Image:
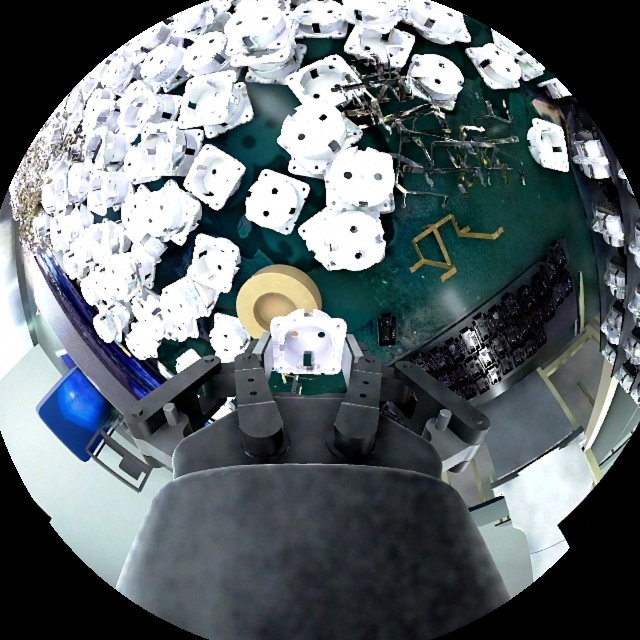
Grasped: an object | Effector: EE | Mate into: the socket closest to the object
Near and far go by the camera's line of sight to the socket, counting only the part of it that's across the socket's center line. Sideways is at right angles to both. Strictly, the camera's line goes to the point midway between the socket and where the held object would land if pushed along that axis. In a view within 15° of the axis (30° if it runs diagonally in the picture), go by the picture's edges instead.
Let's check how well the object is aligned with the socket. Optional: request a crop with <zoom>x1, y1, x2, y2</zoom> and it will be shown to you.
<zoom>180, 190, 410, 420</zoom>
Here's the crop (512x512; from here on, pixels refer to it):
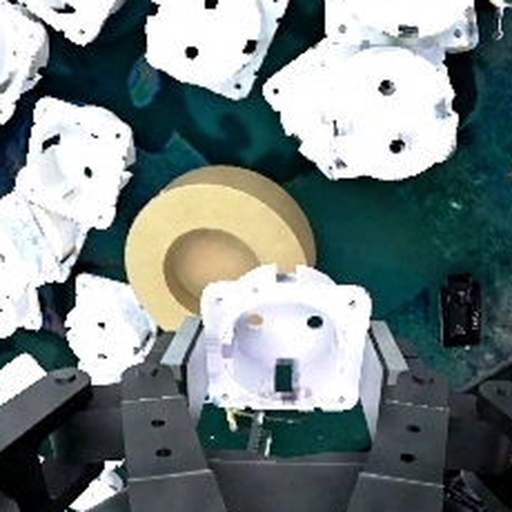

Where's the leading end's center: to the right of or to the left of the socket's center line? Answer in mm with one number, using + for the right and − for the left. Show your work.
Leading end at (285, 319), socket at (212, 276)
Gap along the axis ≈ 35.8 mm
Pushed straight in, it lands at (300, 267)
Its miss has a component of 76.7 px to the right
Scale that way ≈ 2.57 px/mm
Offset = 76.7 / 2.57 = 29.8 mm
So: 29.8

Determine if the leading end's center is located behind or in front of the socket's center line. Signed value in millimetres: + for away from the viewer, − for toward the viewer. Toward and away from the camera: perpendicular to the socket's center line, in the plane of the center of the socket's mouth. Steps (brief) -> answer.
Leading end at (285, 319), socket at (212, 276)
Gap along the axis ≈ 35.8 mm
Pushed straight in, it lands at (300, 267)
Its miss has a component of 43.4 px toward the viewer
Scale that way ≈ 2.2 px/mm
Offset = 43.4 / 2.2 = 19.7 mm
So: -19.7

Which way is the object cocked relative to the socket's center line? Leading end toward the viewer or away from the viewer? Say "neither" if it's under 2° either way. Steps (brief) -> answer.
Leading end at (285, 319)
10 mm back along its center line: (284, 337)
If it were straight, that would be at (280, 337)
The difference has a component of 1.8 px toward the viewer
At about 2.62 px/mm, that's 1.8 / 2.62 = 0.7 mm
Its back end leans asin(0.7 / 10) = 4° that way, so its leading end points away from the viewer
So: Away

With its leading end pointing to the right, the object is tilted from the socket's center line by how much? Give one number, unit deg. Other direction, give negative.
-8

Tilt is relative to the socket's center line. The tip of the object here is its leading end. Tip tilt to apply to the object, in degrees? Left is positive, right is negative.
-8°
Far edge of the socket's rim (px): (197, 315)
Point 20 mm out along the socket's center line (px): (197, 303)
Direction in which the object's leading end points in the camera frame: [-0.04, -0.50, 0.87]
